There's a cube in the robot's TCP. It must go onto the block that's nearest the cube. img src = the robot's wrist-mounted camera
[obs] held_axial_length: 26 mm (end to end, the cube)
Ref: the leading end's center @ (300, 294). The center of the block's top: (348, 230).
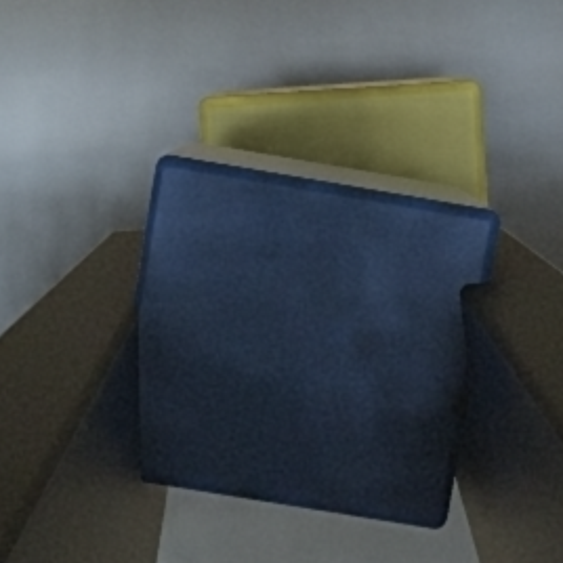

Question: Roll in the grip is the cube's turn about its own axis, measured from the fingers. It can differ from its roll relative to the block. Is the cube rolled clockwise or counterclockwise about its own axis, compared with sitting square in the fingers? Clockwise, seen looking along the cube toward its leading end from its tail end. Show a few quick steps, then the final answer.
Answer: Across its leading end, its midline runs from (162, 270) to (438, 317)
Square in the fingers, that would run from (160, 303) to (440, 285)
So it's rolled about 13° clockwise
Final answer: clockwise

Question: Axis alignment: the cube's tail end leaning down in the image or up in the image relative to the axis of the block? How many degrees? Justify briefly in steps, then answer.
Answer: Leading end at (300, 294)
20 mm back along its center line: (302, 331)
If it were straight, that would be at (300, 335)
The difference has a component of 3.8 px up in the image
At about 12.83 px/mm, that's 3.8 / 12.83 = 0.3 mm
Its tail end leans asin(0.3 / 20) = 1° that way, so its leading end points down in the image
Final answer: up, 1°

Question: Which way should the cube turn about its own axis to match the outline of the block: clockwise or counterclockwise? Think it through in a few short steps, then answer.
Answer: Across its leading end, its midline runs from (162, 270) to (438, 317)
Matched to the block, that would run from (160, 303) to (440, 284)
So it's rolled about 13° clockwise
Final answer: counterclockwise

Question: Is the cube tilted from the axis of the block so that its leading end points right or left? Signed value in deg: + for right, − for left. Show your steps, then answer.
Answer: Leading end at (300, 294)
20 mm back along its center line: (302, 331)
If it were straight, that would be at (300, 335)
The difference has a component of 1.6 px right
At about 12.99 px/mm, that's 1.6 / 12.99 = 0.1 mm
Its tail end leans asin(0.1 / 20) = 0° that way
Final answer: 0

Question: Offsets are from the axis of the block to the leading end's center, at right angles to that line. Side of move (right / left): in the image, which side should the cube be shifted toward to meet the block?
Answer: Right

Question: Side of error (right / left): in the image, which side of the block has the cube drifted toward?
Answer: Left

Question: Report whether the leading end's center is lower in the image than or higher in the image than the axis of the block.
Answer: lower

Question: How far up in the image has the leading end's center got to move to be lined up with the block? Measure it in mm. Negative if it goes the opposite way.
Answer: +5.0

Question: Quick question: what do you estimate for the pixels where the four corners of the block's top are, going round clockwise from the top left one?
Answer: (195, 96), (483, 77), (499, 360), (215, 379)

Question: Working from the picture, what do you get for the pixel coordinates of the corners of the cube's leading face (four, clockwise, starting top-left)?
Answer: (183, 139), (461, 187), (415, 445), (140, 400)

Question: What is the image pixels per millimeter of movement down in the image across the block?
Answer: 10.4

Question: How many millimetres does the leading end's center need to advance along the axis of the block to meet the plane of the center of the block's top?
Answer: Hard to tell from nearly end-on: roughly 2 to 17 mm. A look from the side would settle it.

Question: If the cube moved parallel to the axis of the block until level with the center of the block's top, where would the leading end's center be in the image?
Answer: (300, 281)

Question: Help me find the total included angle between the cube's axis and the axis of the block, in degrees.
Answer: 1°
